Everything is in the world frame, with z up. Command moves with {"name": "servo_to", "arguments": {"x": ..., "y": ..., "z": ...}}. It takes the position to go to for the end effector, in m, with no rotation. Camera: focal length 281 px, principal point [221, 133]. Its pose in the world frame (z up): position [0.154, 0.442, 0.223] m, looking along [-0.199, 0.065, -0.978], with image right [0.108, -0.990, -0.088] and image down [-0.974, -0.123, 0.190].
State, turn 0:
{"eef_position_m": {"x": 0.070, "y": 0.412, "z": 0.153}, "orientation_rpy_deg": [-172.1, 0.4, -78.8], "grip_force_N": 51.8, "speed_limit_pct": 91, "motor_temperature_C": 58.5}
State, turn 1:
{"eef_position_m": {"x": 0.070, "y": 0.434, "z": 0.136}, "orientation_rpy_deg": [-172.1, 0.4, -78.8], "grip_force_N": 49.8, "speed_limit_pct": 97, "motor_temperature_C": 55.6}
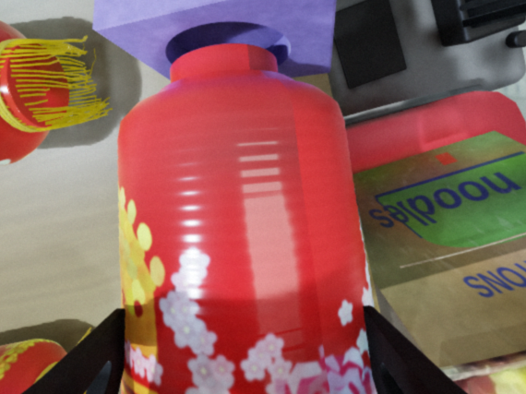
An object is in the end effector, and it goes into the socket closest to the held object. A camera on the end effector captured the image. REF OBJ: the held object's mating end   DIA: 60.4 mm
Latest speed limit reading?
97%
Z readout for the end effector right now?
0.136
